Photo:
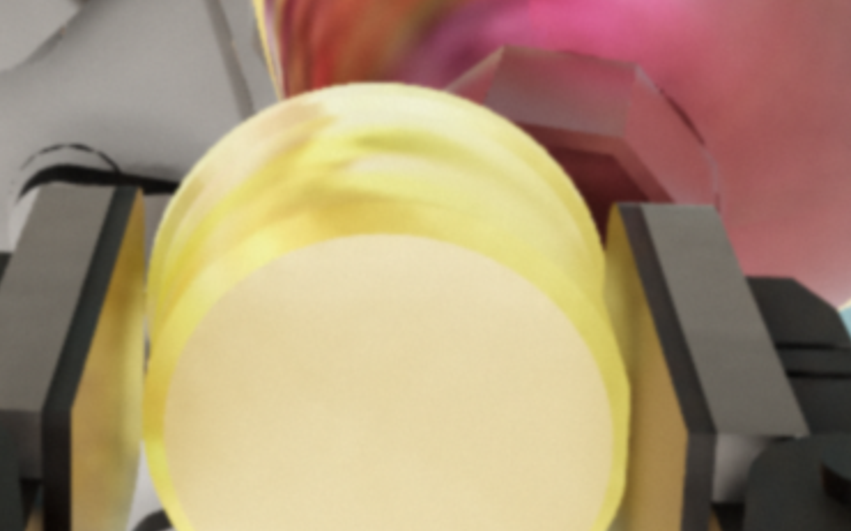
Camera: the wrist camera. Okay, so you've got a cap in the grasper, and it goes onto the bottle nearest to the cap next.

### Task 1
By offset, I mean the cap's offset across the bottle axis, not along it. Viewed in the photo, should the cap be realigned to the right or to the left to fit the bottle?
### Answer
Right

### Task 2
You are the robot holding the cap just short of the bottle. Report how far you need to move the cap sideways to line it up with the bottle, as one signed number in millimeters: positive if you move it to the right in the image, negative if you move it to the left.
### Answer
+10.5 mm

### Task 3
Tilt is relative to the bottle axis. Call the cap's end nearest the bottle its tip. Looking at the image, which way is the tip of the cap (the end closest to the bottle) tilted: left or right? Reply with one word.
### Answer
left

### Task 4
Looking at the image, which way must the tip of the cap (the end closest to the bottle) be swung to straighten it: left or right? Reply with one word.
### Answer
right
